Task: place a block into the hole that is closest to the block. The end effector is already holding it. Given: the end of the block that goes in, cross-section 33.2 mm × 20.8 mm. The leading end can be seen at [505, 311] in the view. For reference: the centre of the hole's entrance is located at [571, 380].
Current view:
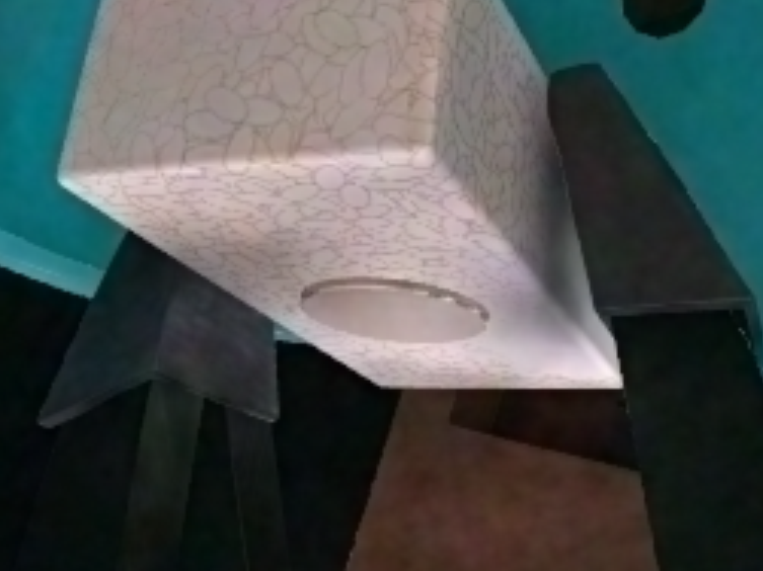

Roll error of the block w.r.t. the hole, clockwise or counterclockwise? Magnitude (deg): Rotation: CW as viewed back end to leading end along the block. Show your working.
Across its leading end, its midline runs from [498, 389] to [511, 236]
Matched to the hole, that would run from [482, 387] to [527, 237]
So it's rolled about 12° counterclockwise
Final answer: counterclockwise, 12 degrees

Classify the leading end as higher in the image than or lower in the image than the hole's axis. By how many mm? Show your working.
Leading end at [505, 311], hole at [571, 380]
Gap along the axis ≈ 23.8 mm
Pushed straight in, it lands at [553, 359]
Its miss has a component of 22.9 px up in the image
Scale that way ≈ 6.53 px/mm
Offset = 22.9 / 6.53 = 3.5 mm
Final answer: higher, 3.5 mm

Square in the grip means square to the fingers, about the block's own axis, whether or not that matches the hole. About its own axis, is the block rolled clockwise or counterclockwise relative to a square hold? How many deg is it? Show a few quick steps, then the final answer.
Across its leading end, its midline runs from [498, 389] to [511, 236]
Square in the fingers, that would run from [511, 388] to [499, 238]
So it's rolled about 9° clockwise
Final answer: clockwise, 9 degrees

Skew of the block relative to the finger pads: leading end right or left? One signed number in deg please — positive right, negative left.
1
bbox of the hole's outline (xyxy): [447, 291, 699, 477]
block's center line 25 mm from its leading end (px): [437, 243]
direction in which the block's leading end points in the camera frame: [0.33, 0.33, 0.88]
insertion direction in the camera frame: [0.33, 0.33, 0.88]
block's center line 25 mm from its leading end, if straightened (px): [436, 244]
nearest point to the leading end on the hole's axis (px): [524, 335]
